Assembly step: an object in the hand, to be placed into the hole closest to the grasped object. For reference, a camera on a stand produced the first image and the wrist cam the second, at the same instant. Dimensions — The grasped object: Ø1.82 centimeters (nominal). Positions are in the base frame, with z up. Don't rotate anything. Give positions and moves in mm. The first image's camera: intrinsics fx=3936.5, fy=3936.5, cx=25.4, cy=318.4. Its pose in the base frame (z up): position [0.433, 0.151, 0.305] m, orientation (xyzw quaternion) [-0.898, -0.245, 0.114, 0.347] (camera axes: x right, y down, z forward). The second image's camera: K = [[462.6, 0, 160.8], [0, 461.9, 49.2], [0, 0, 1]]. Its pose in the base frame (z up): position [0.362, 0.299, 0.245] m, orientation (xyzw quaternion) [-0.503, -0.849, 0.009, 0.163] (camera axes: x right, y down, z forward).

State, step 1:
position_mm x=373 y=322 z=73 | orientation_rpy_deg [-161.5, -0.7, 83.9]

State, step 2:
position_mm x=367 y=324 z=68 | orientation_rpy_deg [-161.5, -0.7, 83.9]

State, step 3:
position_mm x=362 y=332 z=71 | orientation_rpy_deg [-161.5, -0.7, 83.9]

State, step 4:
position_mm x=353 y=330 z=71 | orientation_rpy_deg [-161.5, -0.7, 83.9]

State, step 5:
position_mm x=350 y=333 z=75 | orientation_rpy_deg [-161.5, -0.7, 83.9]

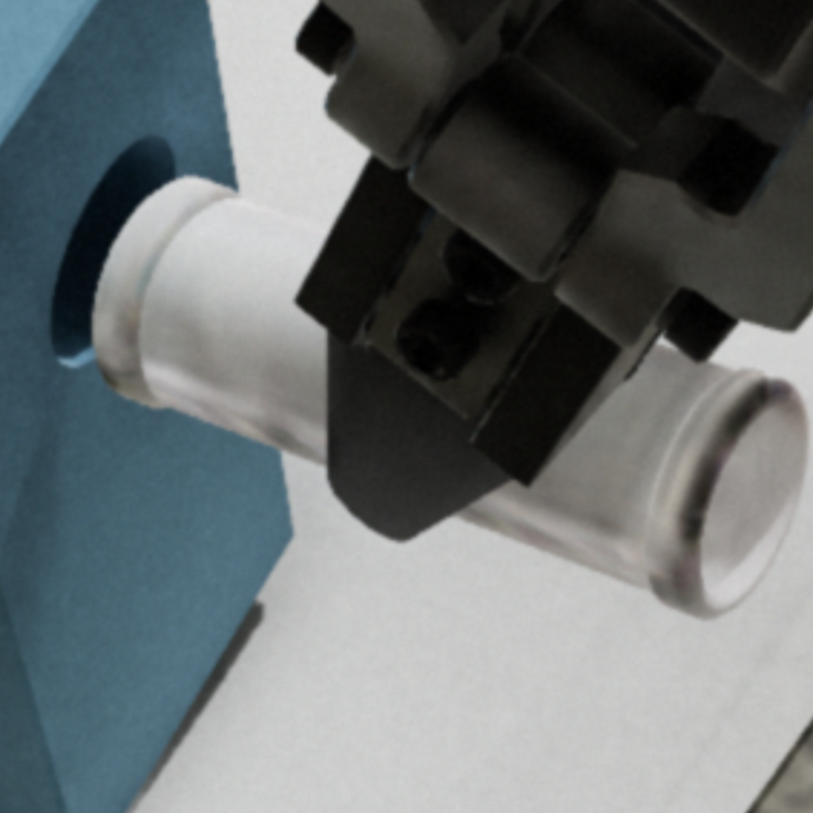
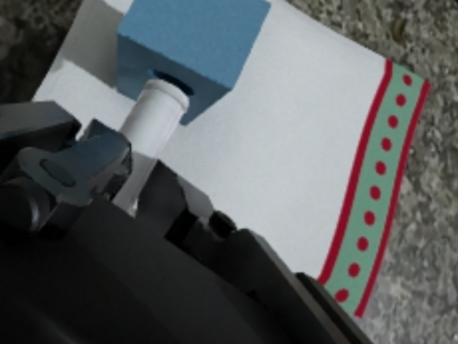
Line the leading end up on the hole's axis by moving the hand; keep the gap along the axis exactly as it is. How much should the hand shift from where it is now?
x=0 y=-2 z=4
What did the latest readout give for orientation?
[-161.5, -0.7, 83.9]
